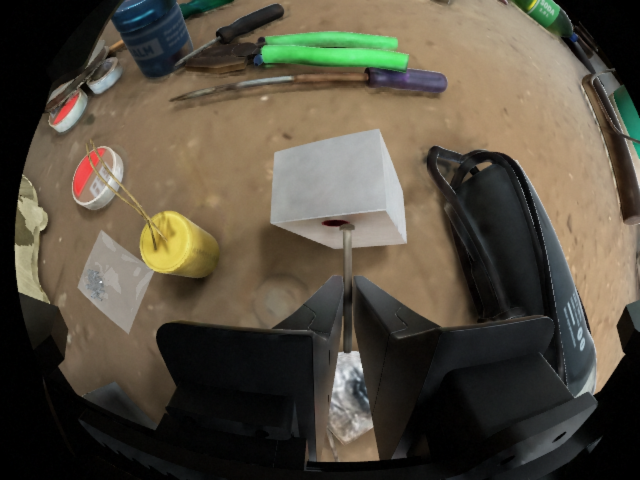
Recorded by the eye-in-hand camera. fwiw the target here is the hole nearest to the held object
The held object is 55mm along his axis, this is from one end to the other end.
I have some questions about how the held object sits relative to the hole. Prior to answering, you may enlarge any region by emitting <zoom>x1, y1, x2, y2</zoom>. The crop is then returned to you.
<zoom>280, 210, 390, 320</zoom>
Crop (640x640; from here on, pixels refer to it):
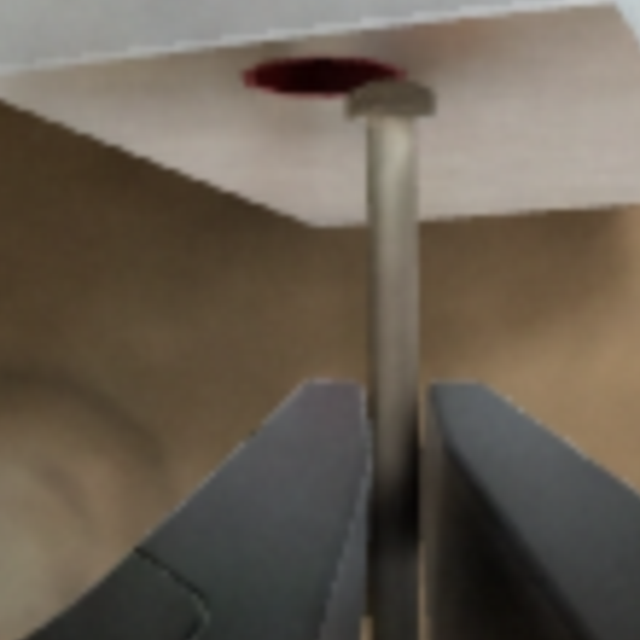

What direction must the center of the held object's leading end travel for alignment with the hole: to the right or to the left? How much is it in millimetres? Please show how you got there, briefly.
Leading end at [390, 84], hole at [324, 77]
Gap along the axis ≈ 1.8 mm
Pushed straight in, it lands at [389, 60]
Its miss has a component of 65.6 px to the right
Scale that way ≈ 13.07 px/mm
Offset = 65.6 / 13.07 = 5.0 mm
=> Left, 5.0 mm

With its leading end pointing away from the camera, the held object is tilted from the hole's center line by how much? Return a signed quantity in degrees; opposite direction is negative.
0

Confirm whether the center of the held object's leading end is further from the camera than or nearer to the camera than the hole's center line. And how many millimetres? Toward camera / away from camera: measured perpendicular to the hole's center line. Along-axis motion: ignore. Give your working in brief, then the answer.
Leading end at [390, 84], hole at [324, 77]
Gap along the axis ≈ 1.8 mm
Pushed straight in, it lands at [389, 60]
Its miss has a component of 15.7 px nearer to the camera
Scale that way ≈ 3.32 px/mm
Offset = 15.7 / 3.32 = 4.7 mm
=> Nearer, 4.7 mm
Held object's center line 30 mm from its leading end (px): [394, 491]
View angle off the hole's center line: 76 degrees
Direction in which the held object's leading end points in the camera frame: [0.00, -0.98, 0.18]
